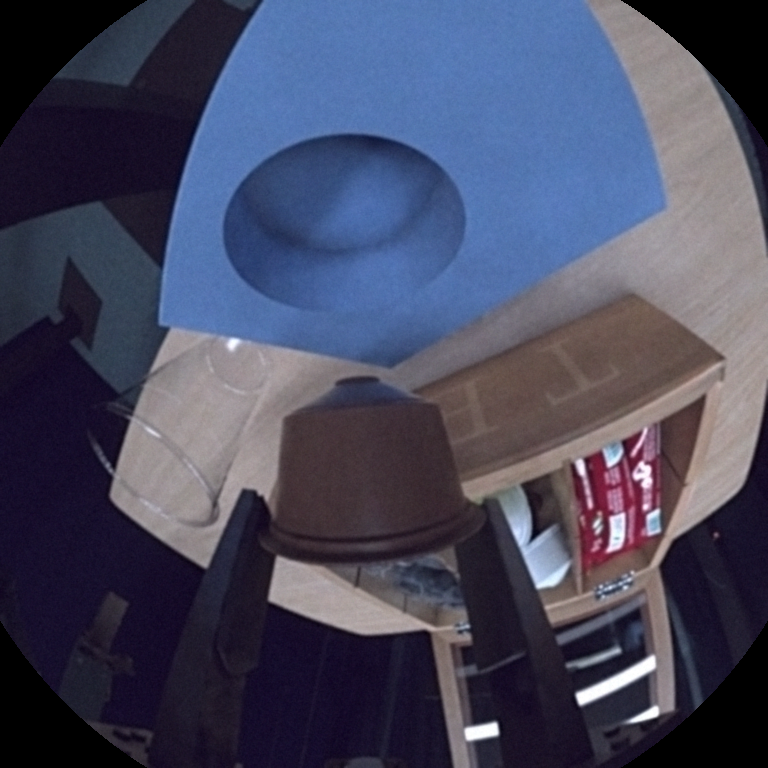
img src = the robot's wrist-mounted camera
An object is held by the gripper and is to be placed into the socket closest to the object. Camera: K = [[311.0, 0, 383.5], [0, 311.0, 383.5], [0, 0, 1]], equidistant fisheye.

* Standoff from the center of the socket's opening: 14.5 mm
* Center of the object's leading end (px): (357, 380)
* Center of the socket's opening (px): (345, 245)
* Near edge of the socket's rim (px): (338, 133)
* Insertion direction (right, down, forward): [-0.12, -0.93, 0.35]
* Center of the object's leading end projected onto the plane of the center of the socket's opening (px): (352, 329)
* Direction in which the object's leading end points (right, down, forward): [-0.10, -0.98, 0.16]
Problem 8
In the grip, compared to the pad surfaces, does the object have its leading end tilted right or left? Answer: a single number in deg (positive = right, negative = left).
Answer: -8
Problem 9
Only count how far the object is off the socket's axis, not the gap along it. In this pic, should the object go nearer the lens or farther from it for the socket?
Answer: Nearer
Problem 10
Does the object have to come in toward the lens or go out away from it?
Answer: in
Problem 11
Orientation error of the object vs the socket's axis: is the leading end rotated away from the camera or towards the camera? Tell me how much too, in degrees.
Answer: Towards, 11°
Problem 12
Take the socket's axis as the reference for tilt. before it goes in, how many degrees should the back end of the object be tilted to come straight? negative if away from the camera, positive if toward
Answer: +11°
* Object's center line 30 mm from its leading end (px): (369, 502)
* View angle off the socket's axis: 44°
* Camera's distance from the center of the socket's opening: 5.9 cm
